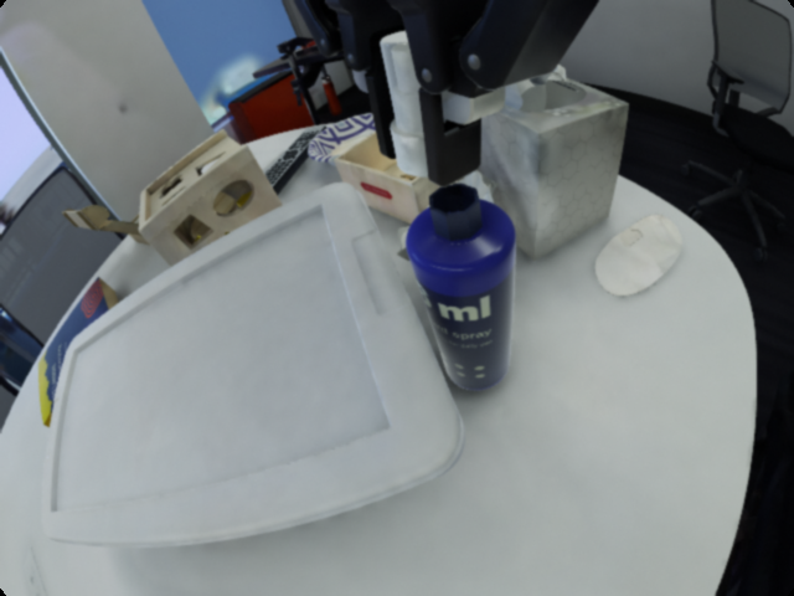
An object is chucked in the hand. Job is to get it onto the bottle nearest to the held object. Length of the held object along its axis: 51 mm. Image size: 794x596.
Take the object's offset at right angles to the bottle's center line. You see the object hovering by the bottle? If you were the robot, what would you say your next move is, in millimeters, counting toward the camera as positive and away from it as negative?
+8.1 mm
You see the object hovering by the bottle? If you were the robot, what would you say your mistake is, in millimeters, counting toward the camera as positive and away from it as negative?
-8.1 mm
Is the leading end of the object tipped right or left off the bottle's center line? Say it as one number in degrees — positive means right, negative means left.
-4
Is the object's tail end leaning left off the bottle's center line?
no
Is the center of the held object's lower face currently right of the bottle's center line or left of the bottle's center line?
left
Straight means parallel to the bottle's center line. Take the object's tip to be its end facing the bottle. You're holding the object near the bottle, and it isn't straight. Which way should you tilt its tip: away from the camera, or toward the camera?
toward
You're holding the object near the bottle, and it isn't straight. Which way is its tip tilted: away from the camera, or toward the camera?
away
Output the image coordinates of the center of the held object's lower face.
[431, 157]
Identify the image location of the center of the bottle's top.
[453, 198]
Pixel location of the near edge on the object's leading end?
[434, 177]
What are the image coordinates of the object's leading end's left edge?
[397, 162]
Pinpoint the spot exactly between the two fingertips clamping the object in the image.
[429, 160]
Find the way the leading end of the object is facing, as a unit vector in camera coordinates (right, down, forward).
[0.17, 0.55, 0.81]
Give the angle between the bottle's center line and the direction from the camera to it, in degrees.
53°
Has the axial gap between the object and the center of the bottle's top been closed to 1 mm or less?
no
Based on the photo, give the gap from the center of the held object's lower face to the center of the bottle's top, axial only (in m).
0.0164 m
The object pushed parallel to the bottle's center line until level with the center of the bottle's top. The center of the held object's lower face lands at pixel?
[438, 189]
